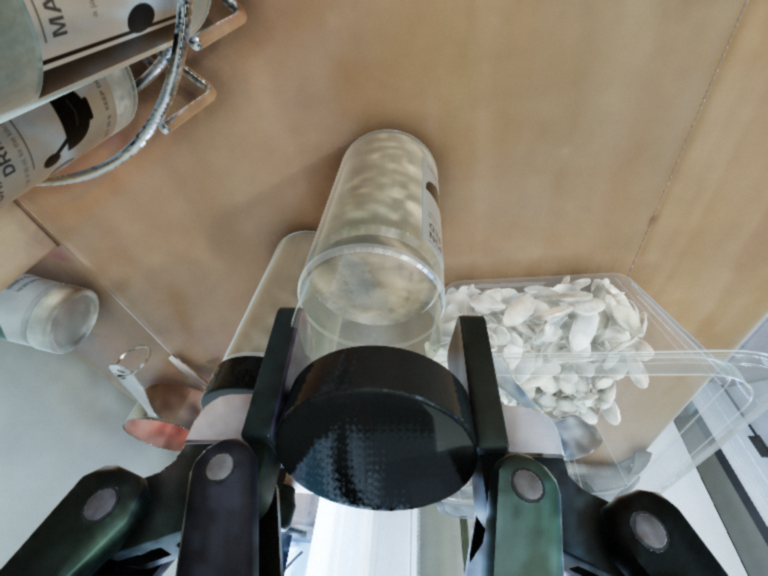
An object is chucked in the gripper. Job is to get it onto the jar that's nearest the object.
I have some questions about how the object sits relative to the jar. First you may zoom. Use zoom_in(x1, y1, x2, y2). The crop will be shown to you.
zoom_in(220, 240, 500, 520)
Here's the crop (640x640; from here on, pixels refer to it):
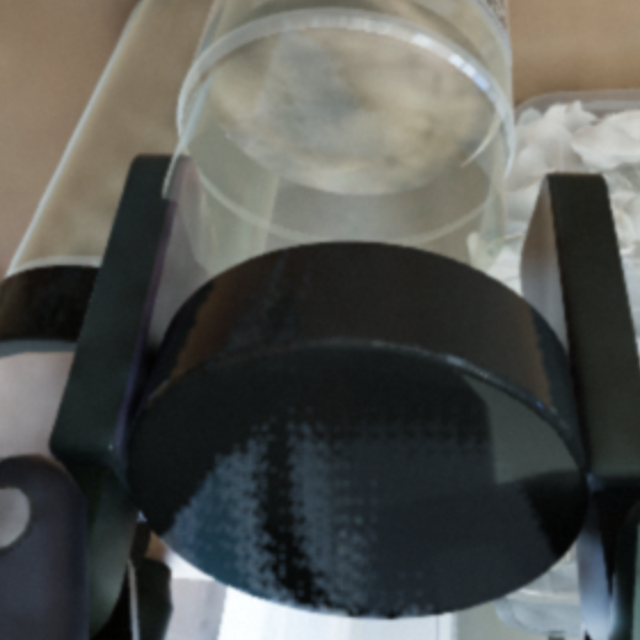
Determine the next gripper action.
Tilt the object's tail end 13 degrees away from the viewer, pivoting on its leading end. Shift the object 0.006 m to the left and 0.008 m toward the viewer. Then slide it straight on.
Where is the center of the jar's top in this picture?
(333, 227)
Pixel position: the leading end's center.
(363, 394)
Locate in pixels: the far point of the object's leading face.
(346, 511)
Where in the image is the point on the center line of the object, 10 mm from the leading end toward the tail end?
(356, 480)
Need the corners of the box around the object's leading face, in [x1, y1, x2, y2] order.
[159, 239, 573, 514]
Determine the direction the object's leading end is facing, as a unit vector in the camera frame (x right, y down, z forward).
[0.06, -0.53, 0.84]
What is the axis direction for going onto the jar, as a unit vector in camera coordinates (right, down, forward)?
[0.09, -0.71, 0.70]
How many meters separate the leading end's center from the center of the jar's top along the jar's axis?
0.016 m
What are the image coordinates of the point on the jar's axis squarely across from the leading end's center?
(314, 352)
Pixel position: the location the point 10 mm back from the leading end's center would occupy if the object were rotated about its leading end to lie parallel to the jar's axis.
(354, 491)
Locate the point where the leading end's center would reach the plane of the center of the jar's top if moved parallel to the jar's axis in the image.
(376, 272)
